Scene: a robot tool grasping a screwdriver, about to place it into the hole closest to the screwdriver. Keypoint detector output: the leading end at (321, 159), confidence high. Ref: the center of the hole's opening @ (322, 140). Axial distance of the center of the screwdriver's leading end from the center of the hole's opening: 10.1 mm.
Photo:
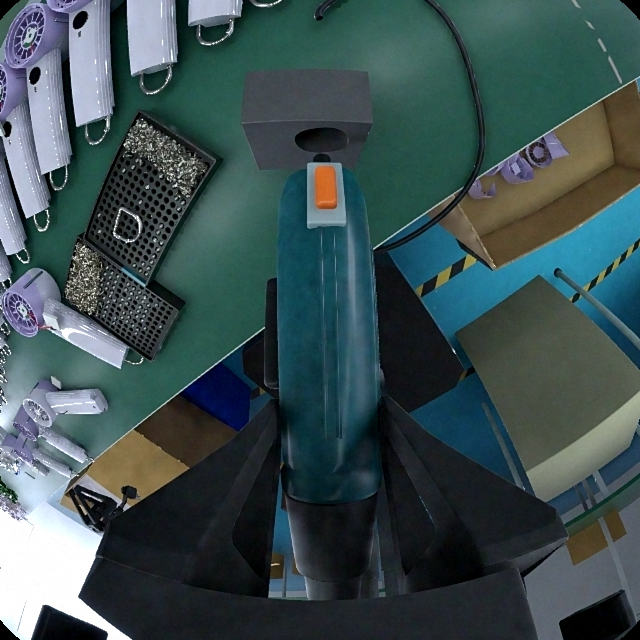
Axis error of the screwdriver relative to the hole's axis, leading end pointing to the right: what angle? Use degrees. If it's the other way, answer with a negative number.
-0.9

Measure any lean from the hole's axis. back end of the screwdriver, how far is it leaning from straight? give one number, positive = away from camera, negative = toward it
-20.3°

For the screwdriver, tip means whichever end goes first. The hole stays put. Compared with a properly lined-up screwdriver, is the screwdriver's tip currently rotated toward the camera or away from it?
The tip is rotated 20.3° away from the camera.

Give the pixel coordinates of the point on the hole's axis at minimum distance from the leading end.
(322, 157)

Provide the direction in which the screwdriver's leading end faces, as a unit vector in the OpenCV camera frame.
[-0.02, -0.96, 0.27]

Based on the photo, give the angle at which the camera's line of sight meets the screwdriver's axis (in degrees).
44.1

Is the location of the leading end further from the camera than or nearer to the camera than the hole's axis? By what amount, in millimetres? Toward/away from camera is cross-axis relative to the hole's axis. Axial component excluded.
1.7 mm further

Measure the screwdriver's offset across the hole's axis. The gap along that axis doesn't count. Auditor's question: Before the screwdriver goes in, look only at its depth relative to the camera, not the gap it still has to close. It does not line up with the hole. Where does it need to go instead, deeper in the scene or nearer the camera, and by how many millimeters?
Nearer the camera, 1.7 mm

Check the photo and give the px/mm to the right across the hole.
2.0

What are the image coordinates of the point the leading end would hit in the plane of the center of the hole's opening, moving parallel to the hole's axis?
(321, 142)

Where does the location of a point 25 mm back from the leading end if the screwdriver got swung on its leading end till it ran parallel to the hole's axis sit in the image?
(322, 204)

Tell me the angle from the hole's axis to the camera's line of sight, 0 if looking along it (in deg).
60.9
